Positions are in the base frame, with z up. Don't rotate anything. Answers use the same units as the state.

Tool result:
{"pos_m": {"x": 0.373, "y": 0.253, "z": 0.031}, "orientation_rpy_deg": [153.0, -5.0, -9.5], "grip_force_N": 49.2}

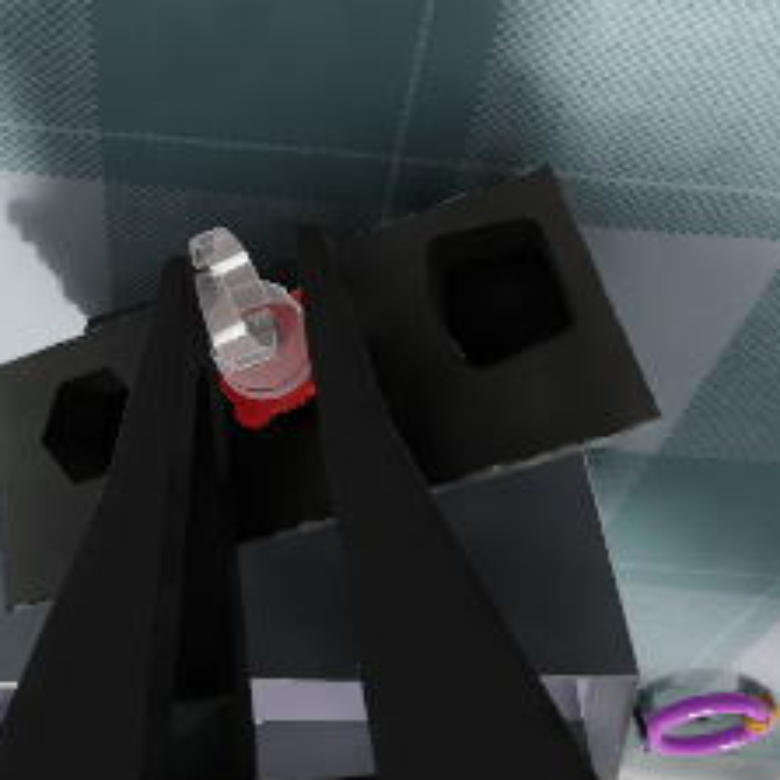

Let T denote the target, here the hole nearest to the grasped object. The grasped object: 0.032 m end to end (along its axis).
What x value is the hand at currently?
0.373 m
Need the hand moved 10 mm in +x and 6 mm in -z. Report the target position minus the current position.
{"x": 0.010, "y": 0.000, "z": -0.006}
